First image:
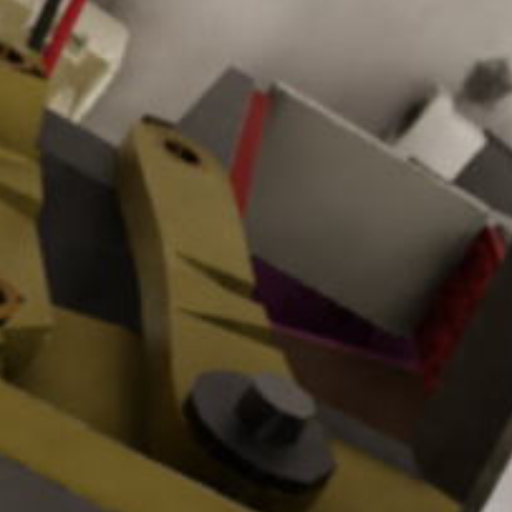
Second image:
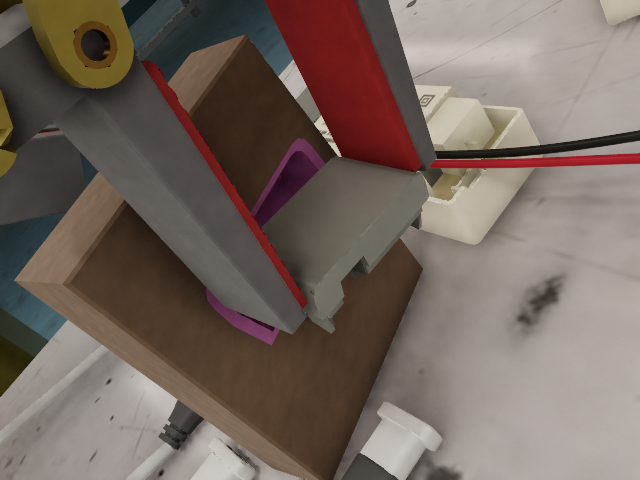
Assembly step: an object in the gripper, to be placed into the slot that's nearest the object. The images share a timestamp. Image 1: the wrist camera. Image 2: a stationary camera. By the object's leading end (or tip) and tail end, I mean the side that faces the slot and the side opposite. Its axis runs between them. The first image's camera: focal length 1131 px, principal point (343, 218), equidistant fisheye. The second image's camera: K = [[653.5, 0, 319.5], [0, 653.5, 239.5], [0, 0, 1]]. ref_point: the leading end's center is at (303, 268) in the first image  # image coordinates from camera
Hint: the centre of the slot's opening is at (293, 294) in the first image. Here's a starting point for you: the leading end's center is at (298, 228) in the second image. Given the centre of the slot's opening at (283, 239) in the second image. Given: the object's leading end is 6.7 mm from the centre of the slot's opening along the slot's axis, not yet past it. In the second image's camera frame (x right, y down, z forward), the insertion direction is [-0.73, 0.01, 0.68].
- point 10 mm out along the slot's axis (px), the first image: (316, 246)
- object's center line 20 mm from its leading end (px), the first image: (367, 166)
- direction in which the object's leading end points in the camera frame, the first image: [-0.52, 0.83, 0.20]
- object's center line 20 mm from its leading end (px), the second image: (363, 249)
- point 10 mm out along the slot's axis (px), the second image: (313, 239)
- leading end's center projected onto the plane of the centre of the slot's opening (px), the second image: (279, 229)
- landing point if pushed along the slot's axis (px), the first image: (288, 301)
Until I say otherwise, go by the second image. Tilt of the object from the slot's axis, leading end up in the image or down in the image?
up
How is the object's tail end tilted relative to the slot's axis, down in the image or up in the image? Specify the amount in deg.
down, 15°
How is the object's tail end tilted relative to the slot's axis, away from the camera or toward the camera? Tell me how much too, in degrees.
away, 2°
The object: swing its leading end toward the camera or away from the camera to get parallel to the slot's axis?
away
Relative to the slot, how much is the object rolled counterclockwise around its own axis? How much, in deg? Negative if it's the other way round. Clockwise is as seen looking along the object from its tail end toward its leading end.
-10
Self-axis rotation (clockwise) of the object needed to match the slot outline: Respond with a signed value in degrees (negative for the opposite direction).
-10
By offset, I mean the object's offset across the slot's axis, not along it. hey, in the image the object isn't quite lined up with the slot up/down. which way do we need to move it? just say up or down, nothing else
down
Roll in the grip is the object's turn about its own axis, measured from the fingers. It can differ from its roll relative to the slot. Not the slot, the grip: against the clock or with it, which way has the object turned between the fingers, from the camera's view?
with
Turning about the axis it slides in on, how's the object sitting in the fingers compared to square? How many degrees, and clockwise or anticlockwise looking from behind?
3 degrees clockwise
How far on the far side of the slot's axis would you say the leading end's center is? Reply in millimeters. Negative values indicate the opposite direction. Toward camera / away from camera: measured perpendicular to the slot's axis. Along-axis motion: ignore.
-1
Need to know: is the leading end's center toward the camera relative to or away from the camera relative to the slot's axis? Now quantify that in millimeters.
toward, 1 mm
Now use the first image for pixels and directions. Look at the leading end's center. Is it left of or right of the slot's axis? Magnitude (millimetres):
0 mm
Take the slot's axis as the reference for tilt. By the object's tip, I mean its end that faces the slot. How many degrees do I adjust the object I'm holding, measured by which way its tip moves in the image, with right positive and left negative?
7°
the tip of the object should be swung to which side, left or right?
right
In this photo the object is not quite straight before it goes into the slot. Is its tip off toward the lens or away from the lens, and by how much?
Toward the lens, 13°
